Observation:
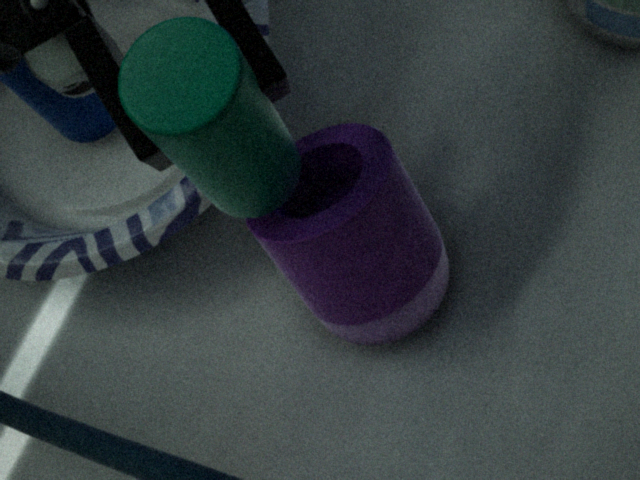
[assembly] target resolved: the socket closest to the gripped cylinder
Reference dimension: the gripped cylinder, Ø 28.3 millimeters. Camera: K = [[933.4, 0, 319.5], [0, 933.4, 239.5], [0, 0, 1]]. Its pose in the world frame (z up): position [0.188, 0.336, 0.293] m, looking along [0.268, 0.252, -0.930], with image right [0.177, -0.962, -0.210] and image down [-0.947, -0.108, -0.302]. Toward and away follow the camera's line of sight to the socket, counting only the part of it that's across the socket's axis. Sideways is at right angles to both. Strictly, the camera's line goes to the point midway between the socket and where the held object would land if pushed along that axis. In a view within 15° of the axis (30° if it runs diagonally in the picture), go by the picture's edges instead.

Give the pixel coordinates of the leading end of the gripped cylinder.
(252, 170)
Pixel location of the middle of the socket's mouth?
(315, 179)
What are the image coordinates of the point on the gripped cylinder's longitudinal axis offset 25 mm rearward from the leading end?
(225, 136)
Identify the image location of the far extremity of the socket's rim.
(298, 156)
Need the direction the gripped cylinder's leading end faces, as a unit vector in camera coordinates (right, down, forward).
[0.19, 0.27, 0.94]
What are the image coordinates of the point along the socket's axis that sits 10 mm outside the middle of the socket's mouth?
(299, 154)
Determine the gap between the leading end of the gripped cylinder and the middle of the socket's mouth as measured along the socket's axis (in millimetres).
13.2
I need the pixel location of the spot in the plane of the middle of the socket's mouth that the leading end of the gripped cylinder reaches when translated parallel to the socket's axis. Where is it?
(275, 202)
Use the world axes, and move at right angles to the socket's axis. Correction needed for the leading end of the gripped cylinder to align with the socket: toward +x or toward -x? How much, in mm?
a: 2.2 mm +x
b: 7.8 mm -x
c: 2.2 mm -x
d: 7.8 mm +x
d
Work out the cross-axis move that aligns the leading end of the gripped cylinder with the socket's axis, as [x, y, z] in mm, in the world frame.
[7.8, -10.8, 1.0]
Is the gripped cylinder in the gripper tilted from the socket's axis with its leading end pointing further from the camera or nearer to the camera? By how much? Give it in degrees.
32.9 degrees further
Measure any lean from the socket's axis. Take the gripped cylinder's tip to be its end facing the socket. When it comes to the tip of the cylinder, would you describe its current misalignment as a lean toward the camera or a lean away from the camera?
Away
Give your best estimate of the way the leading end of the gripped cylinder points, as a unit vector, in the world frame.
[0.03, 0.02, -1.00]
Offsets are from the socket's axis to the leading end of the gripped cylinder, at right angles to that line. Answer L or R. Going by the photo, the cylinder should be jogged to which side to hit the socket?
R
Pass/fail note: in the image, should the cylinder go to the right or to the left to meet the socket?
To the right
